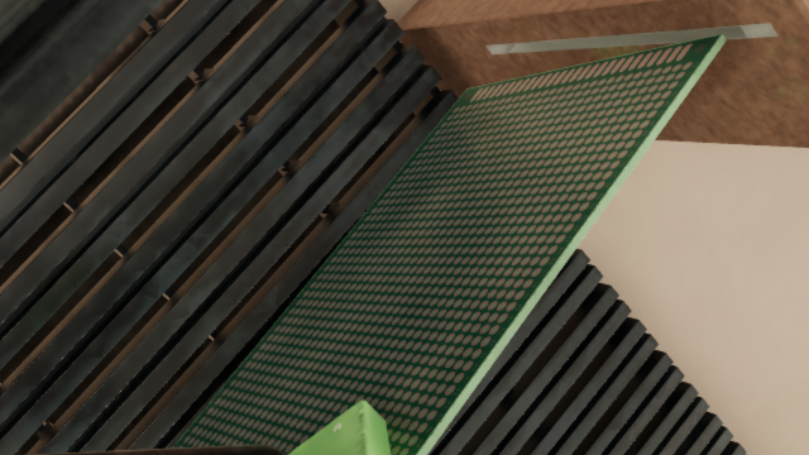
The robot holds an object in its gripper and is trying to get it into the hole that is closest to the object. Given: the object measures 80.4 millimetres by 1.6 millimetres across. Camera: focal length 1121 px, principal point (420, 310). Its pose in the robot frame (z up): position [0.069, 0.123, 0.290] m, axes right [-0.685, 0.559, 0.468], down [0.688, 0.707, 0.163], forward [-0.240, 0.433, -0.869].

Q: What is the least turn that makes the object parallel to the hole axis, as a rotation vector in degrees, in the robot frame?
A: [-1, 8, 1]
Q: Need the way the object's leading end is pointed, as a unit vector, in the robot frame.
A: [-0.99, -0.06, -0.14]
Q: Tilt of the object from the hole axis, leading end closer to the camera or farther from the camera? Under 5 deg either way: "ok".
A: farther
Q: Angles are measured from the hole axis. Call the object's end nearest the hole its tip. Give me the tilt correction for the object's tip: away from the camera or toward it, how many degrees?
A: Toward the camera, 8°
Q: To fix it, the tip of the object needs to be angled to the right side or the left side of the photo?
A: It needs to be angled to the right side.
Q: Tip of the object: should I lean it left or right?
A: Right.
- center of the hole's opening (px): (606, 41)
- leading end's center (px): (578, 67)
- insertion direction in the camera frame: [0.64, -0.74, 0.20]
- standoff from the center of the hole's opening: 9 mm
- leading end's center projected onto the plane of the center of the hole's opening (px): (603, 38)
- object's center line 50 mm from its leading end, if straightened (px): (428, 240)
